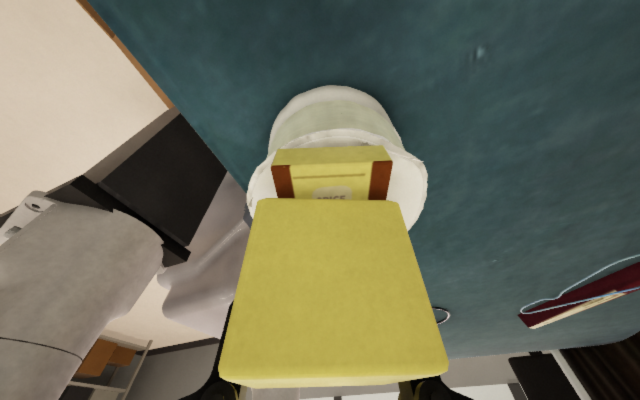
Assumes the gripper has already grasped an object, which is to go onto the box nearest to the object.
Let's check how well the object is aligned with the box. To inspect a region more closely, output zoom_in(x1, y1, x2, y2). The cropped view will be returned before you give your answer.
zoom_in(90, 10, 480, 400)
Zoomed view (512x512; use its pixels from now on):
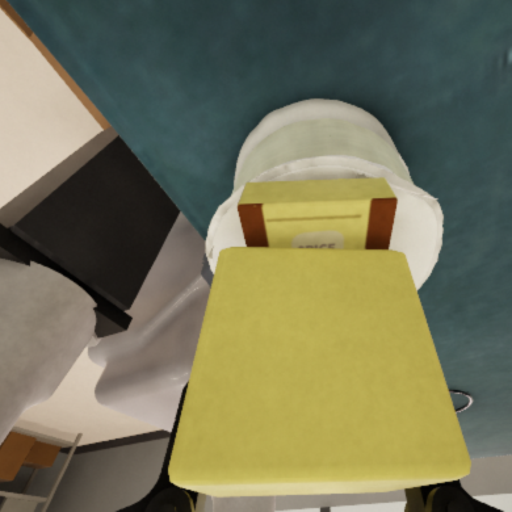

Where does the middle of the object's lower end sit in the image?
[306, 297]

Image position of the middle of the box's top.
[320, 302]

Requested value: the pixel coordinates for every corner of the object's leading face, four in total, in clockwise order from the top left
[222, 243], [402, 248], [361, 332], [239, 331]

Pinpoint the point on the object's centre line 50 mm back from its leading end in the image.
[311, 415]

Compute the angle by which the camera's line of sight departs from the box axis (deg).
53 degrees

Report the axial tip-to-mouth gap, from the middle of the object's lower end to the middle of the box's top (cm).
0.47 cm

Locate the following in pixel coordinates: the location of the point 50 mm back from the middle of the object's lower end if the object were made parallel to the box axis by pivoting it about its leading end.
[308, 411]

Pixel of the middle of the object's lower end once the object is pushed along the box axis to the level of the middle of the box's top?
[306, 289]

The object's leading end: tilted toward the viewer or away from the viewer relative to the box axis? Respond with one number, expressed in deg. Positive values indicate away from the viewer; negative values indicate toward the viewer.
-6

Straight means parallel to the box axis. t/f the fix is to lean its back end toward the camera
true

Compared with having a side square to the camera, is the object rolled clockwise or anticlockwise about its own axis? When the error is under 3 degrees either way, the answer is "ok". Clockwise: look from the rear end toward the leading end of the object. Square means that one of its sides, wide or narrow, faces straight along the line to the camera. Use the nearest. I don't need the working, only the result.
Clockwise

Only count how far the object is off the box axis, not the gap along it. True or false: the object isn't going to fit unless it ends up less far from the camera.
False

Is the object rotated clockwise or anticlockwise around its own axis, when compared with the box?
Clockwise

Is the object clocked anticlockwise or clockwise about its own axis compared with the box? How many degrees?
Clockwise, 7 degrees

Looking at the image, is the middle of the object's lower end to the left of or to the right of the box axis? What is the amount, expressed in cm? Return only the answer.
Left, 0.67 cm

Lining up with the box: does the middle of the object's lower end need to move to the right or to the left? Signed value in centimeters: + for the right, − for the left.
+0.67
